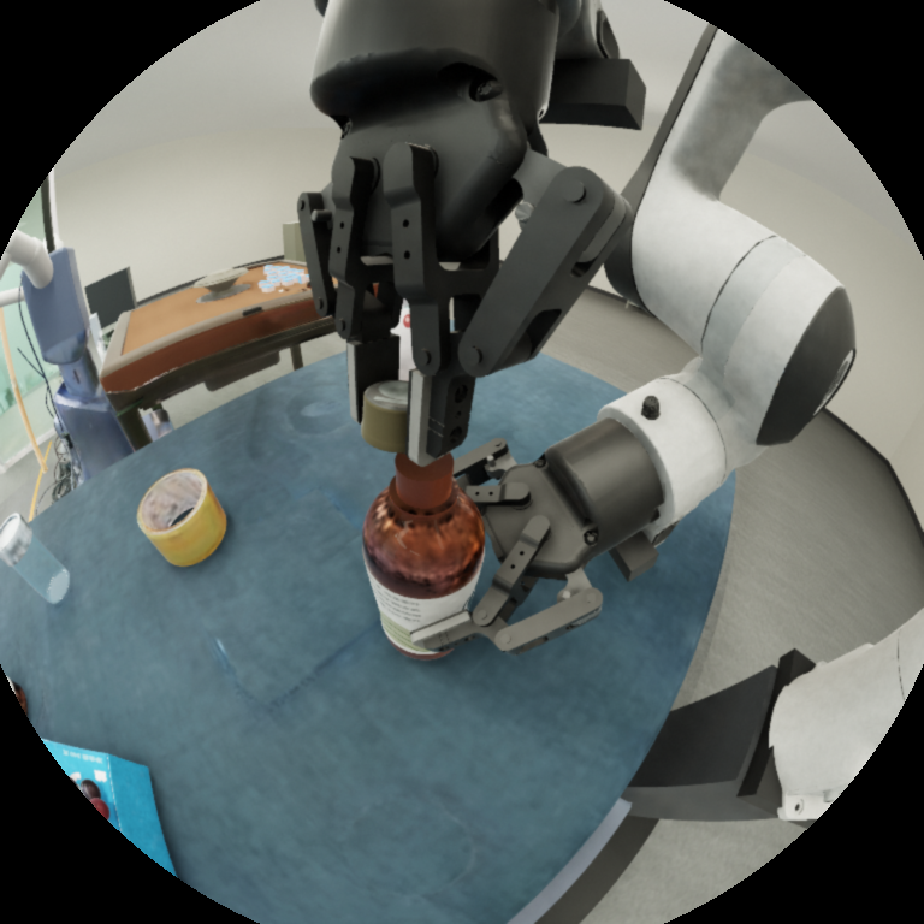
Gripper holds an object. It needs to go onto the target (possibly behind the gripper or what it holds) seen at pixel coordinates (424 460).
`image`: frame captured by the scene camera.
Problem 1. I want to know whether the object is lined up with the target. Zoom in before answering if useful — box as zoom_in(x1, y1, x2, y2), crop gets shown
zoom_in(310, 340, 510, 540)
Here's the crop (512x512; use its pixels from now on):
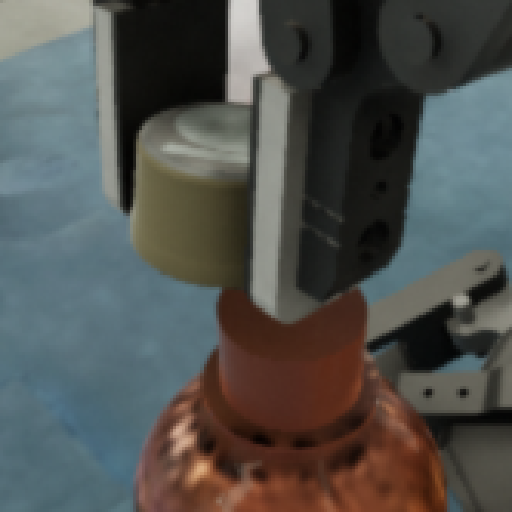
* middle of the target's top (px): (292, 307)
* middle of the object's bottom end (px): (225, 236)
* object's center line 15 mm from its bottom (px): (231, 152)
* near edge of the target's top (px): (295, 362)
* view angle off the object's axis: 59 deg
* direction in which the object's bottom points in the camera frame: [-0.16, 0.81, 0.56]
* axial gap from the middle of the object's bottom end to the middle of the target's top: 10.2 mm
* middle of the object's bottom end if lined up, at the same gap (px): (293, 259)
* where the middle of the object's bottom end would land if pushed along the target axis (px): (226, 284)
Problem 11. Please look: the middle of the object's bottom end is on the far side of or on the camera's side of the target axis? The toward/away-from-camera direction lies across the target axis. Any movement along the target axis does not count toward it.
far side
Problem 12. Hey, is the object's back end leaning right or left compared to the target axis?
right
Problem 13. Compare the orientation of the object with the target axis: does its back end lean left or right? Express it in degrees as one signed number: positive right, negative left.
5
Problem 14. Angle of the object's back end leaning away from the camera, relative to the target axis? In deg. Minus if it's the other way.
7
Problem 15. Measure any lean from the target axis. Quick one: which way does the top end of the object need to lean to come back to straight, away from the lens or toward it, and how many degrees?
Toward the lens, 7°
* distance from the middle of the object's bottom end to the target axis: 12.4 mm
